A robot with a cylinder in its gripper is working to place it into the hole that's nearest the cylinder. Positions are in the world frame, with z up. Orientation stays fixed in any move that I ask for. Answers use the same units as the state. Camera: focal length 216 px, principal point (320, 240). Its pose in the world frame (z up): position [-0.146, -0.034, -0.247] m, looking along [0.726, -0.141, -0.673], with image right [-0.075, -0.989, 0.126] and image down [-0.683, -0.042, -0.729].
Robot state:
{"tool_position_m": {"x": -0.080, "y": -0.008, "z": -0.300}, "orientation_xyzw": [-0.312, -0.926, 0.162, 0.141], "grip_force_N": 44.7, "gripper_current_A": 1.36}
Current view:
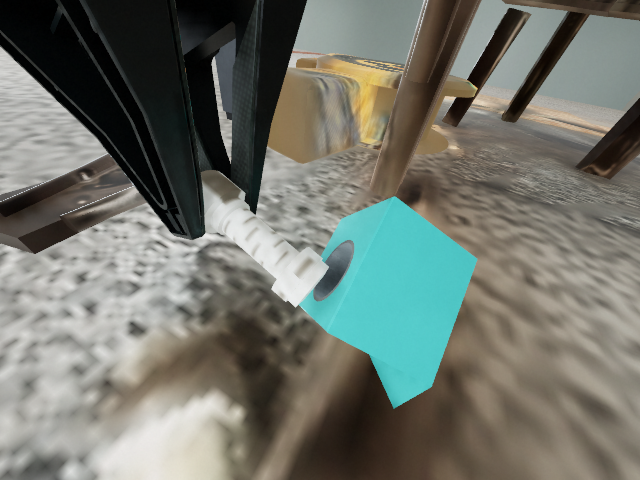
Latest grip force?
44.7 N

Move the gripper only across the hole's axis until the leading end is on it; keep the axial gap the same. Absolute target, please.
{"x": -0.069, "y": -0.011, "z": -0.300}
